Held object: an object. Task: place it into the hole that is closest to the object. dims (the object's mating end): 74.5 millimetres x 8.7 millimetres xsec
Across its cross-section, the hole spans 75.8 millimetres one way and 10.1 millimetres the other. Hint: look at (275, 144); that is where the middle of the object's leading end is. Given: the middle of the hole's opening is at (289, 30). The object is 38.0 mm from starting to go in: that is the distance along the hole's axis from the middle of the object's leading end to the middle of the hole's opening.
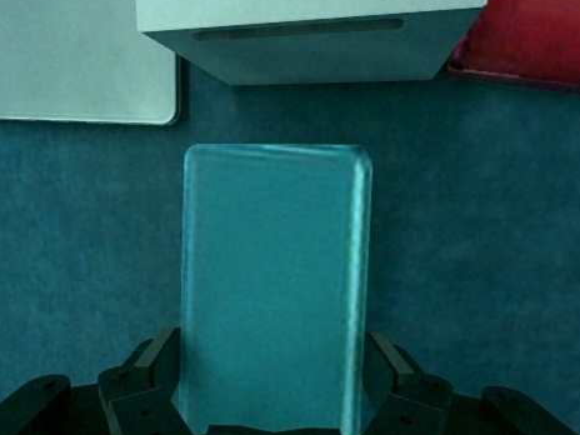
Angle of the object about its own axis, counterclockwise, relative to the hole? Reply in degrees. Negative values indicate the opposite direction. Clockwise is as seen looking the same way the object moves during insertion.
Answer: -15
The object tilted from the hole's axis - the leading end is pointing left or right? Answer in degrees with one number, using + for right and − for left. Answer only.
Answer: -3
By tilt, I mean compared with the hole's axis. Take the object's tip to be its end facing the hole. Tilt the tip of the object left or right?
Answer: Right
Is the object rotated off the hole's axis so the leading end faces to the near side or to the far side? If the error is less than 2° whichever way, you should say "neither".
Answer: Far side
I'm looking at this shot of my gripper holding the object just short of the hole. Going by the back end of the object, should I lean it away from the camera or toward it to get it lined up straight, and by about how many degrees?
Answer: Away from the camera, 12°
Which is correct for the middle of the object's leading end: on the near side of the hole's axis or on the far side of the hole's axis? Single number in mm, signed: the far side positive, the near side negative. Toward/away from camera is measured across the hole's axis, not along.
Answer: 2.2
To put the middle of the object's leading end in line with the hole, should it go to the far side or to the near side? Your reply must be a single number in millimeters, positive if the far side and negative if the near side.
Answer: -2.2
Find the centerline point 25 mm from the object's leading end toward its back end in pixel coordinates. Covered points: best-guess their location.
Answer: (276, 208)
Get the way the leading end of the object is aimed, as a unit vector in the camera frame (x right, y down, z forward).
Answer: [-0.01, -1.00, -0.07]
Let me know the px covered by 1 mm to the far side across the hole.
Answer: 1.0
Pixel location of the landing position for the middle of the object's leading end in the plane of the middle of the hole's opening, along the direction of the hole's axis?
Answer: (280, 32)
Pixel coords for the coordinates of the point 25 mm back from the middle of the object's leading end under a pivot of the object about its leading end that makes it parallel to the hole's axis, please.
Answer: (273, 208)
